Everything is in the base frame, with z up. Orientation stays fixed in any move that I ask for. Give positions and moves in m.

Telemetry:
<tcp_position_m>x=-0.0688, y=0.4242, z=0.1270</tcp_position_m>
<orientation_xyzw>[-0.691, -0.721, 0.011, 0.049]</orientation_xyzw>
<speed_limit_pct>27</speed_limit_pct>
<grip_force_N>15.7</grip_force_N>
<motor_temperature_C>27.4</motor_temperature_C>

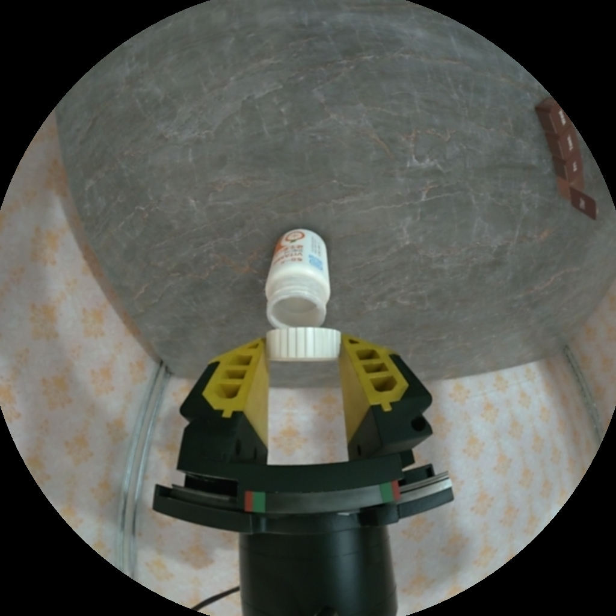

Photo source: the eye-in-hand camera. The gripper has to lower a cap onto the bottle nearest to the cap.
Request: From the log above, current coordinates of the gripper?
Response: x=-0.0688, y=0.4242, z=0.1270
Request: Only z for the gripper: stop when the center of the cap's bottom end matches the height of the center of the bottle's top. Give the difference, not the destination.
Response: x=0.0000, y=0.0000, z=-0.0127
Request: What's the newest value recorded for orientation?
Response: [-0.691, -0.721, 0.011, 0.049]
